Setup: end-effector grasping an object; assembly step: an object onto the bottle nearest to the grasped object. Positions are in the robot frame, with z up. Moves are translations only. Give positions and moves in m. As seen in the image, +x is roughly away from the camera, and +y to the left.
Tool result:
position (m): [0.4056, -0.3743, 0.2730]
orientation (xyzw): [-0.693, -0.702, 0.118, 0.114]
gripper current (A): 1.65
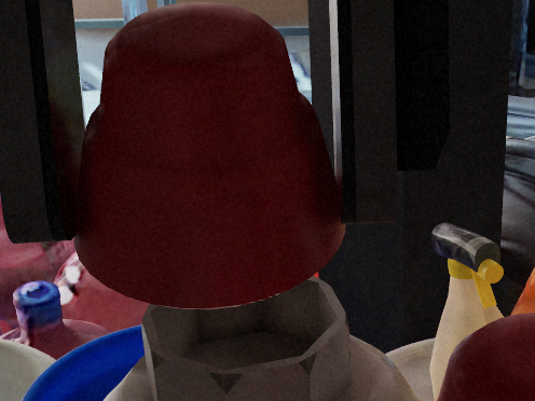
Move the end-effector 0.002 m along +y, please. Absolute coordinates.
[0.4056, -0.3723, 0.2730]
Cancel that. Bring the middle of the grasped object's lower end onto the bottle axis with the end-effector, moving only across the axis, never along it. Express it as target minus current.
[-0.0002, -0.0033, 0.0000]
